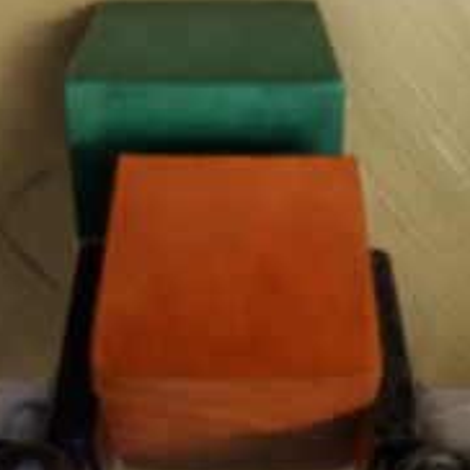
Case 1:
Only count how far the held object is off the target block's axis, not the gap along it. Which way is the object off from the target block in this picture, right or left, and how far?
Right, 6 mm
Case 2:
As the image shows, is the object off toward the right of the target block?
Yes
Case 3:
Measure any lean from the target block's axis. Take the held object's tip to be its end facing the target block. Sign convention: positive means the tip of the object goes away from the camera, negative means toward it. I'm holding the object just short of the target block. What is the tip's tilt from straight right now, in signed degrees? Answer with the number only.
-19
